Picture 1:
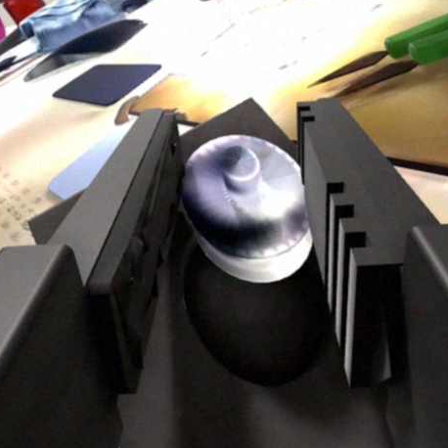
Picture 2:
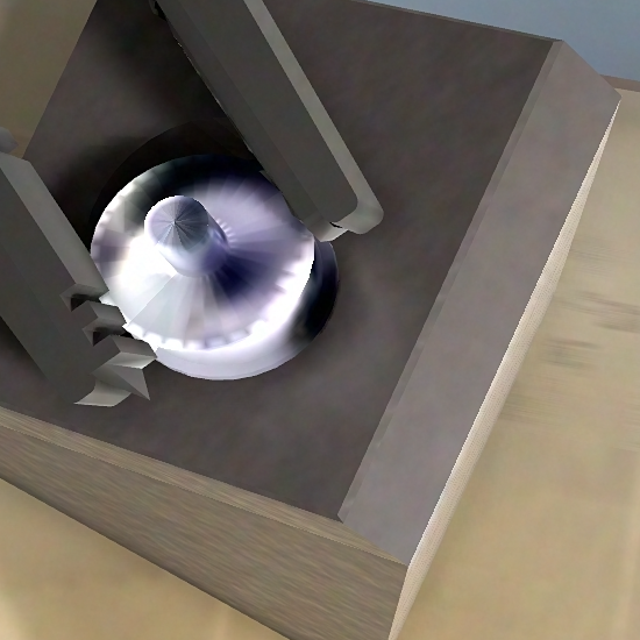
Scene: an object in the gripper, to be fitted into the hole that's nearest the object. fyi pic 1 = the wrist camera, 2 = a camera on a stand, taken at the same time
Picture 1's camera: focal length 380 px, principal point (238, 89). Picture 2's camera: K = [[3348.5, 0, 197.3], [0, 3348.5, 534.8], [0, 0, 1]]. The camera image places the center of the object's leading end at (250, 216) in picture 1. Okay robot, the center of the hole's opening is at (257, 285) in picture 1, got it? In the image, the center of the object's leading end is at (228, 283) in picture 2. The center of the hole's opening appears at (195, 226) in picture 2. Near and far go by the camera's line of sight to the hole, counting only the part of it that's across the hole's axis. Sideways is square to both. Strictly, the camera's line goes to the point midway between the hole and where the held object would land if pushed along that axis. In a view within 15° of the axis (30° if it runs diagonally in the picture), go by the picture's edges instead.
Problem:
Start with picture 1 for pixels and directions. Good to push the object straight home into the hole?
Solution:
Not yet. Tilt the object's rear end 10° to the right and 4° toward the viewer, pivoting on its leading end. Shift the object 5 mm to the right and 10 mm toward the viewer. Then push it straight in.
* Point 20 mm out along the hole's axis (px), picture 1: (273, 253)
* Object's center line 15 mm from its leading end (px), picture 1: (245, 172)
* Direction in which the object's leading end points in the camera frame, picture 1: [0.07, 0.71, 0.71]
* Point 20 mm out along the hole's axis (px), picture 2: (84, 143)
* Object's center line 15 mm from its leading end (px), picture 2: (167, 223)
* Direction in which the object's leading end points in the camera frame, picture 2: [0.40, 0.33, 0.85]
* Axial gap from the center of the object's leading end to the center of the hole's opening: 3 mm
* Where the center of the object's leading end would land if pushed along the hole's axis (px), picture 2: (241, 293)
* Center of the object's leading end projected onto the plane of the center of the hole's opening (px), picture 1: (248, 221)

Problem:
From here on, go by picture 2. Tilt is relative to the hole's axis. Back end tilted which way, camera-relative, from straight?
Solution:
Toward the camera.
